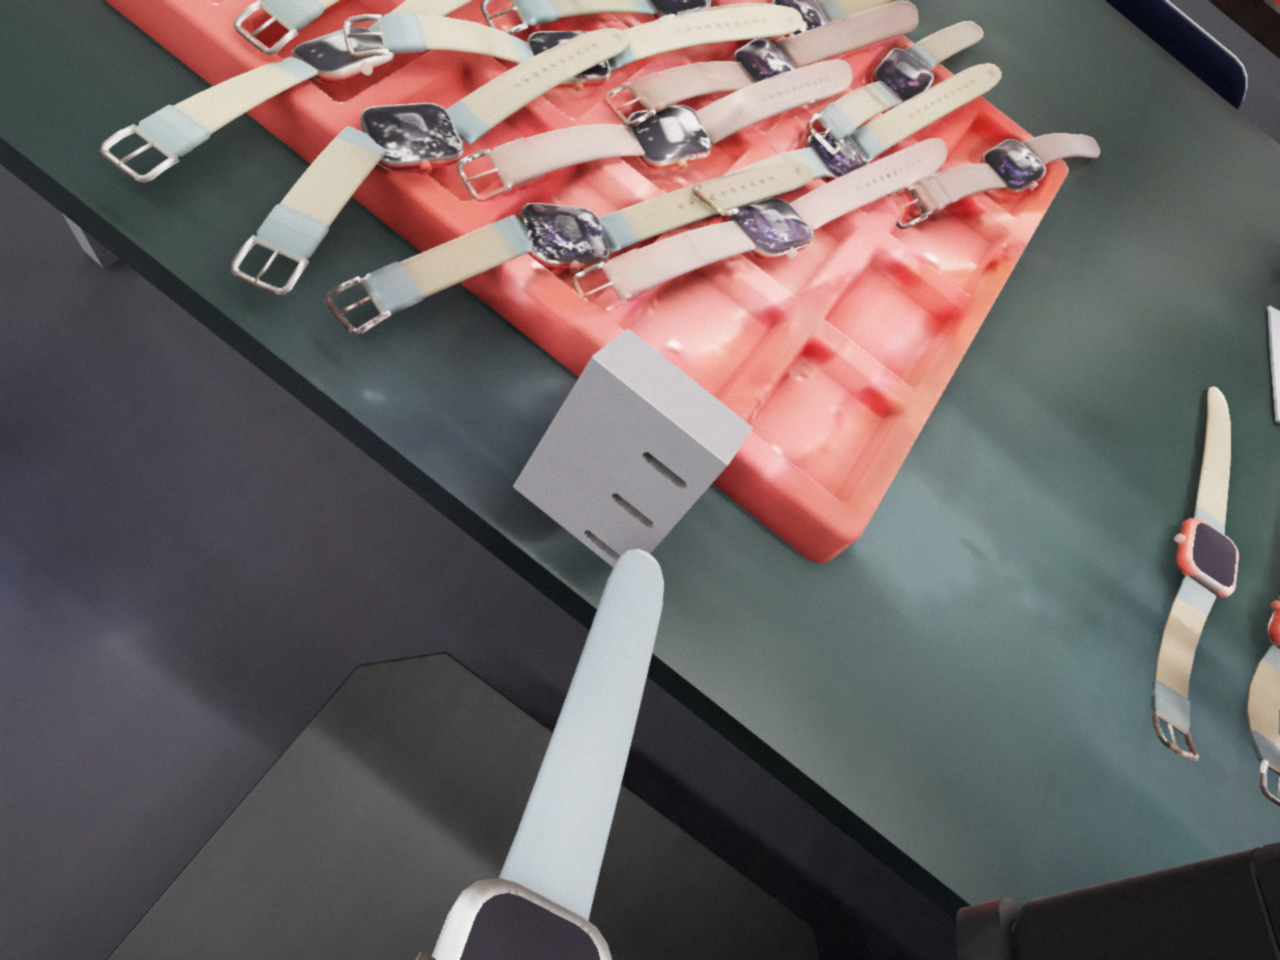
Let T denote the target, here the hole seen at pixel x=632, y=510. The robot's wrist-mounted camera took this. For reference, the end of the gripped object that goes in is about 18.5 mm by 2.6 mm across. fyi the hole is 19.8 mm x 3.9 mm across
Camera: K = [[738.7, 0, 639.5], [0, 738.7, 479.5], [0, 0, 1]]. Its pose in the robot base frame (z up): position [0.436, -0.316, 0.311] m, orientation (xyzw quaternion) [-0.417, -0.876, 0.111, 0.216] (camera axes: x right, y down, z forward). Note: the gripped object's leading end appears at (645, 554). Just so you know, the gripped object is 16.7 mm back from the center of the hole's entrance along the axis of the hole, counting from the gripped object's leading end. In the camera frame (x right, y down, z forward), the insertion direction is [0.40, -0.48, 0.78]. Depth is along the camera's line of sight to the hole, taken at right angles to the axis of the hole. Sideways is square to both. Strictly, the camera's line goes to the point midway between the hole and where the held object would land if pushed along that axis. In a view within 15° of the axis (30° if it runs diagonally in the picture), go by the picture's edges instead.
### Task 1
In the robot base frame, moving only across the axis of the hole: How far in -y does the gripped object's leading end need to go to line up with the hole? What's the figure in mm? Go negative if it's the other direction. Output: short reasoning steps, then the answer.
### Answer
Move right ≈ -13.7 mm, along [-0.02, 1.00, 0.04]
Move away from the camera ≈ 1.5 mm, along [0.40, 0.04, -0.92]
y: -13.7 × 1.0 + 1.5 × 0.04 = -13.6 mm
Final answer: 13.6
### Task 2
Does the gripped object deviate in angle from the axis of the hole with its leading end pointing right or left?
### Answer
left
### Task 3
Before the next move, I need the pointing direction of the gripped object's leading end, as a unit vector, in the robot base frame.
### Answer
[-0.81, -0.17, -0.56]
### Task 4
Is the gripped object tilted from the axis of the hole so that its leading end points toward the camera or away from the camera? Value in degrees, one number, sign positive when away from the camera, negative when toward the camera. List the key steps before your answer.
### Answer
Leading end at (645, 554)
50 mm back along its center line: (620, 644)
If it were straight, that would be at (582, 644)
The difference has a component of 19.2 px toward the camera
At about 2.15 px/mm, that's 19.2 / 2.15 = 8.9 mm
Its back end leans asin(8.9 / 50) = 10° that way, so its leading end points away from the camera
Final answer: 10
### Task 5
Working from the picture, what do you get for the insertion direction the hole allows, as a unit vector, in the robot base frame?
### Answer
[-0.92, 0.00, -0.40]
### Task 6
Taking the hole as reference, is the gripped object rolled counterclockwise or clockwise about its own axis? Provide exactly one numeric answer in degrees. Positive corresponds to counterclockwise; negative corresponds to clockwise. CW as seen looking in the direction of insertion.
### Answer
2
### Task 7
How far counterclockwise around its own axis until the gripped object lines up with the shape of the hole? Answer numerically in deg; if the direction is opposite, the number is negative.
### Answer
-2
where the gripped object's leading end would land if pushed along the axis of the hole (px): (663, 530)
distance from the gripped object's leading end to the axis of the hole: 13.8 mm
